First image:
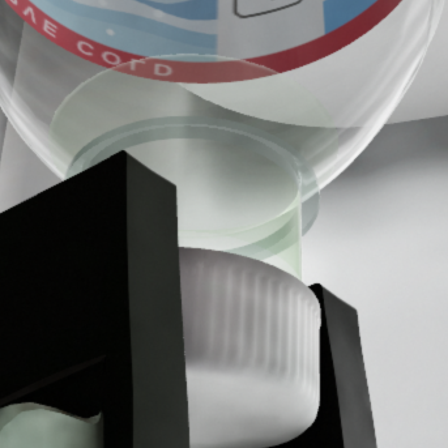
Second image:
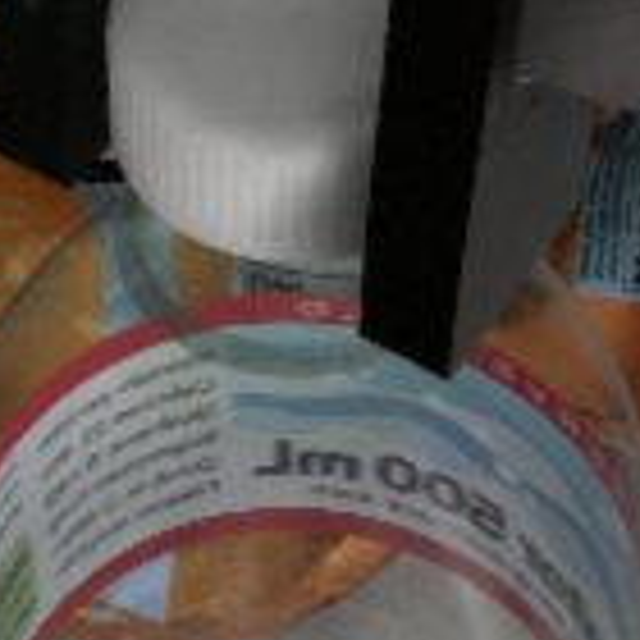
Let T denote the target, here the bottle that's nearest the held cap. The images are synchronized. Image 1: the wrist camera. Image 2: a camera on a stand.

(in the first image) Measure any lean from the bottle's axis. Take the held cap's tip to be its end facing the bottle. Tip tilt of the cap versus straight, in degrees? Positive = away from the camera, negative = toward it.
-4°
